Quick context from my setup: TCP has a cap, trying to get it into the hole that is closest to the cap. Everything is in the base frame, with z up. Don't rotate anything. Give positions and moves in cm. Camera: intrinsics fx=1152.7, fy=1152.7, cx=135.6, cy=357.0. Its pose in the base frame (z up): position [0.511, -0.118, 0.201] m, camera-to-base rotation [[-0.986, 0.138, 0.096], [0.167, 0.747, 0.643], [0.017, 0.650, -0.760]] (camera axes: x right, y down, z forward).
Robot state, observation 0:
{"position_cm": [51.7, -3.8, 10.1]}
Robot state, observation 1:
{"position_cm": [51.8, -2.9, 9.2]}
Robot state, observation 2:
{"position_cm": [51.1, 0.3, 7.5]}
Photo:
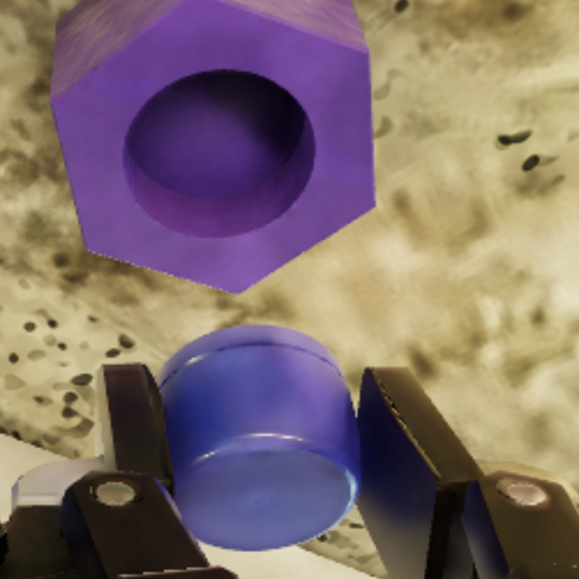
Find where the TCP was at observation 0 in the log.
[51.7, -3.8, 10.1]
